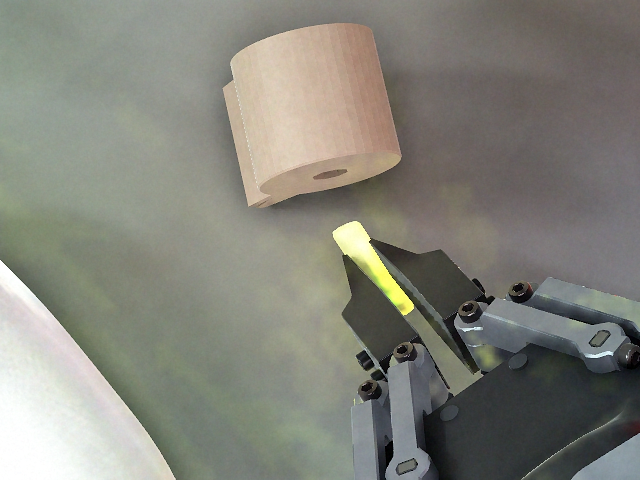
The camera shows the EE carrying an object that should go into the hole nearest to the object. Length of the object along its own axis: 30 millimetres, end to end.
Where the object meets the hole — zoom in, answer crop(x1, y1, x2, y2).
crop(260, 110, 490, 340)
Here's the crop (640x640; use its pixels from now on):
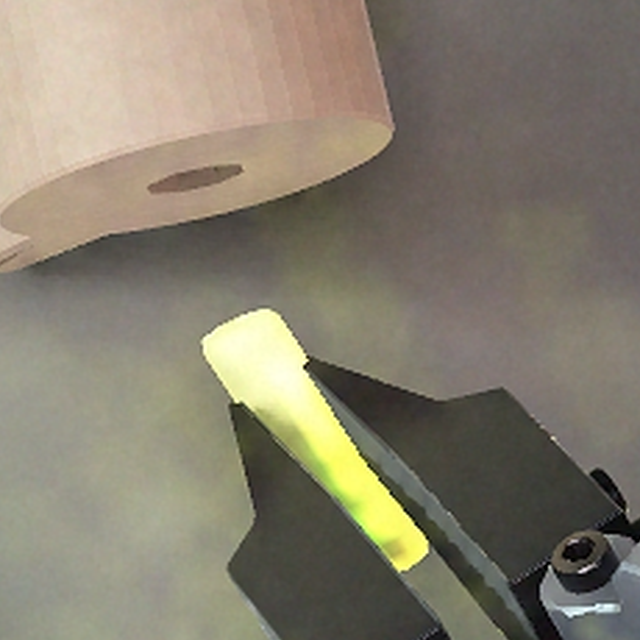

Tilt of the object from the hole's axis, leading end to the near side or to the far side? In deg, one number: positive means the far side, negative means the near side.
-14.5

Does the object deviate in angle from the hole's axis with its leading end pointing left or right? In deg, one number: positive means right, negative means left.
-20.5

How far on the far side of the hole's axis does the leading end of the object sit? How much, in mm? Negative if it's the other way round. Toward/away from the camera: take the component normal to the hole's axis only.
-6

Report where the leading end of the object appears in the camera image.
x=229, y=322

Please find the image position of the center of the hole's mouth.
x=195, y=179

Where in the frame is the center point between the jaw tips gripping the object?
x=267, y=388

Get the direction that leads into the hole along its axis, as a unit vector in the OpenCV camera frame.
[-0.22, -0.96, 0.17]

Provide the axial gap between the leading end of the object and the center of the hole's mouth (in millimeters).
16 mm

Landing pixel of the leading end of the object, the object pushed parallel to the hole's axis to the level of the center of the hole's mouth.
x=194, y=166

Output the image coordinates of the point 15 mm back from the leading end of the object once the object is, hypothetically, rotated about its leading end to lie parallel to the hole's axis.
x=262, y=467

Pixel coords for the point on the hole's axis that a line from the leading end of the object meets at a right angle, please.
x=230, y=333
